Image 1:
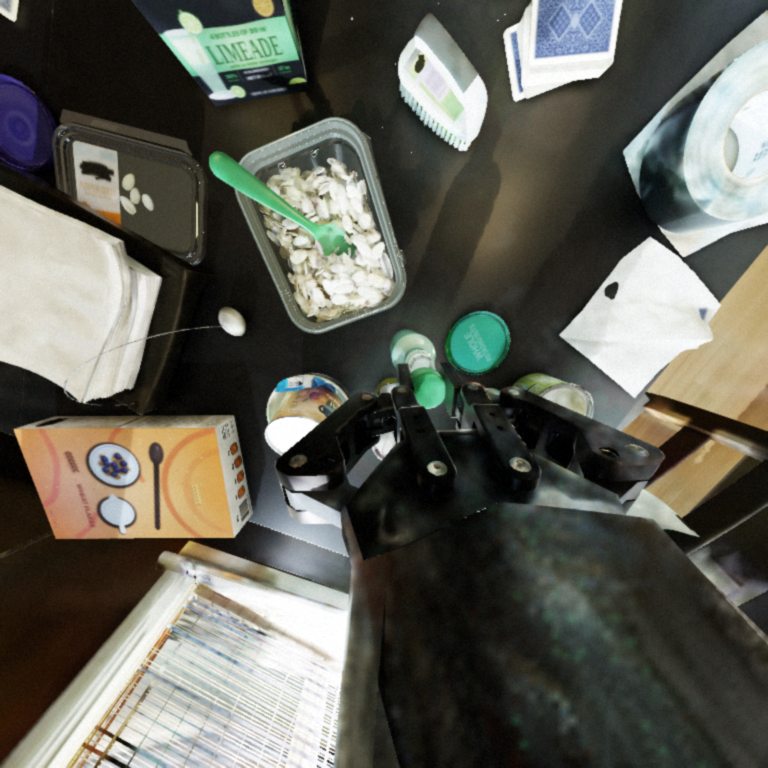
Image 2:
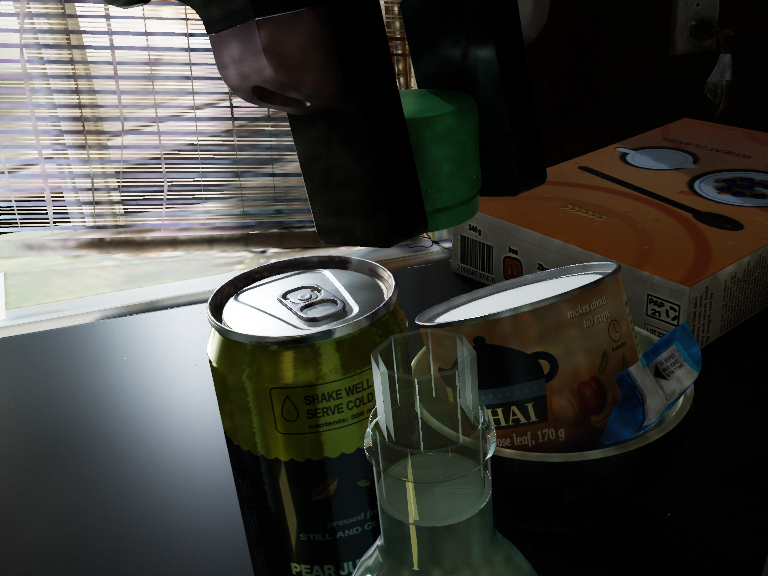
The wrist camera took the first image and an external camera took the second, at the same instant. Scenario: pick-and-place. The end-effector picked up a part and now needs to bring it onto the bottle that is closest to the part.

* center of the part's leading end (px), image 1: [423, 383]
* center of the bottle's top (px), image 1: [423, 369]
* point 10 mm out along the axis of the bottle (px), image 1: [425, 372]
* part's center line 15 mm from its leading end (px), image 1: [426, 389]
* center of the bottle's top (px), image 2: [422, 352]
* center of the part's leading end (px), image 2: [412, 209]
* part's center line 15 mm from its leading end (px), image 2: [407, 129]
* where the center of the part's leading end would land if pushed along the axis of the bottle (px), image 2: [423, 338]
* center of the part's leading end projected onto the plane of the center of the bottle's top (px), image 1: [418, 374]
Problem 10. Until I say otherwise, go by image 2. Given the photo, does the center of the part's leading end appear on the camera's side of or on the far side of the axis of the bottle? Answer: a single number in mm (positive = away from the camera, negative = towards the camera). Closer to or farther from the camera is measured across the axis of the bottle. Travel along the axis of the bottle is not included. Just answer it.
6.0
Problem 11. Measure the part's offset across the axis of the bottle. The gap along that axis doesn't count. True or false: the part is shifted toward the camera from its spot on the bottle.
False
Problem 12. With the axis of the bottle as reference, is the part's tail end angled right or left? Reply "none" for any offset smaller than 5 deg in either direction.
none
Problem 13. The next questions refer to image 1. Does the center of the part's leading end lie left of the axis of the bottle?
yes
